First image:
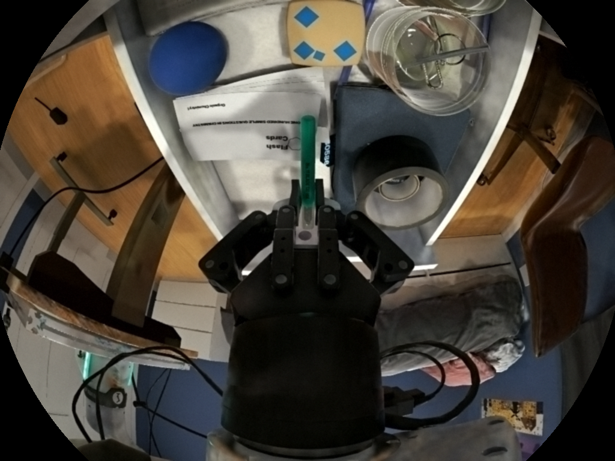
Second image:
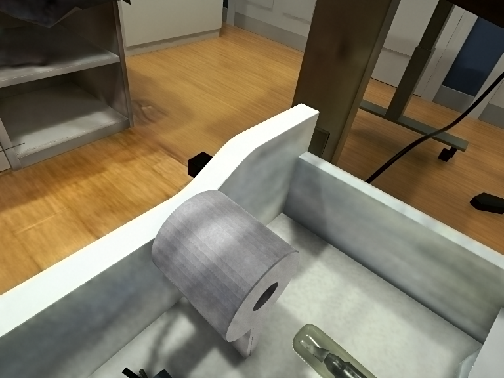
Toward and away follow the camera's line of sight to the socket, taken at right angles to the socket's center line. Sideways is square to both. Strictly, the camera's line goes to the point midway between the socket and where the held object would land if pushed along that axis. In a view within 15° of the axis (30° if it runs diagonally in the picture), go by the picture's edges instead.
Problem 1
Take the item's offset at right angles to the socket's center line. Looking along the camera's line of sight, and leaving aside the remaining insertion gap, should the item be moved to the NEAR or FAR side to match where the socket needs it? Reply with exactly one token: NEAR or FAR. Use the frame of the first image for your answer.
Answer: FAR
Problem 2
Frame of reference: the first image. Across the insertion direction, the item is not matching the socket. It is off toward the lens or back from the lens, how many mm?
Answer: Toward the lens, 3.4 mm.
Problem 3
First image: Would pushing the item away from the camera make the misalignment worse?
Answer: No
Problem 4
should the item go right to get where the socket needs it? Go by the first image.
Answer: no
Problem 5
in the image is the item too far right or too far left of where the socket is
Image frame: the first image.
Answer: too far right
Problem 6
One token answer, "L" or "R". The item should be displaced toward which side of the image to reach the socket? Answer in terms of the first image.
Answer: L
